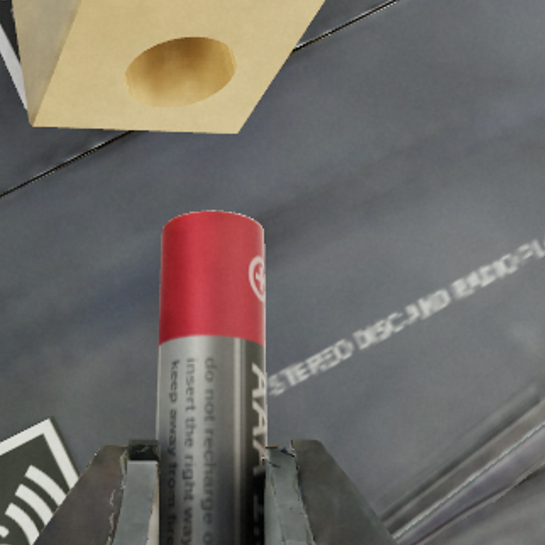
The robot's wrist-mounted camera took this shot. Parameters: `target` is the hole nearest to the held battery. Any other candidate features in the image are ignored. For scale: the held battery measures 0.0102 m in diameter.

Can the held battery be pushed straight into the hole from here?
Not yet. Tilt the held battery's back end 13 degrees right and 5 degrees towards the camera, pivoting on its leading end. Then push it straight in.
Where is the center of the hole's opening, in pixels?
(180, 73)
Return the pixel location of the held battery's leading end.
(213, 216)
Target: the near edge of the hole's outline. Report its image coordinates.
(172, 39)
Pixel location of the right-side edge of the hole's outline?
(236, 60)
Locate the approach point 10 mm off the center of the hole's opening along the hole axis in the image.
(198, 148)
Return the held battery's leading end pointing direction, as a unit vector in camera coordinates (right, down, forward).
[0.03, -0.90, 0.43]
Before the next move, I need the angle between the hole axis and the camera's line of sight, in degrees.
55 degrees
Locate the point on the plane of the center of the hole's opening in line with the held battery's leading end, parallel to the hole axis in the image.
(178, 70)
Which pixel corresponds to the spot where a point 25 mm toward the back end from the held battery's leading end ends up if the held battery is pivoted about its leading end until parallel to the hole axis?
(270, 459)
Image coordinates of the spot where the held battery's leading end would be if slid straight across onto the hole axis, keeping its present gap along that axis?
(215, 218)
